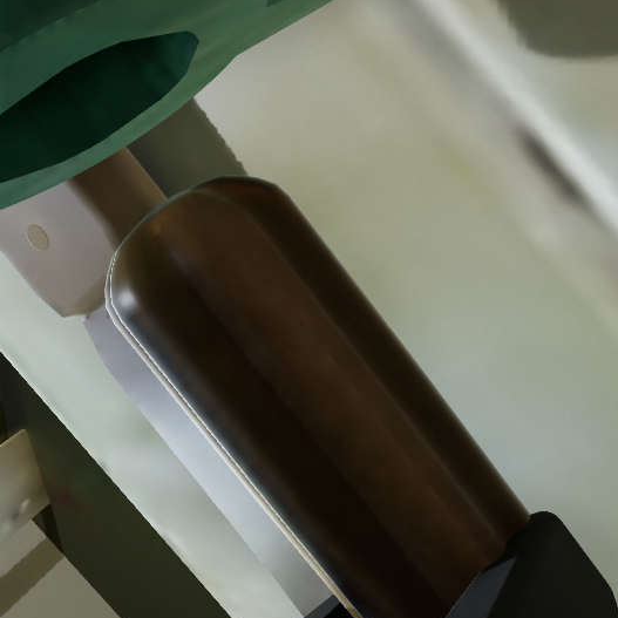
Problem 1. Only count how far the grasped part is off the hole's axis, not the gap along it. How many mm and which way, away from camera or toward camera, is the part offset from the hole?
4.5 mm away from the camera.

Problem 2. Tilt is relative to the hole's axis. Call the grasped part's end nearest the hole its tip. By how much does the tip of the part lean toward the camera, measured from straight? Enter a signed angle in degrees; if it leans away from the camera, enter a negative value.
4°

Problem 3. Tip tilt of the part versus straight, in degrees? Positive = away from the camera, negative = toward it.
-4°

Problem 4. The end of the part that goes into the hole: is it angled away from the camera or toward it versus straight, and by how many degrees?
Toward the camera, 4°

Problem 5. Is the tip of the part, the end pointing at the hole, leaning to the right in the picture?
No
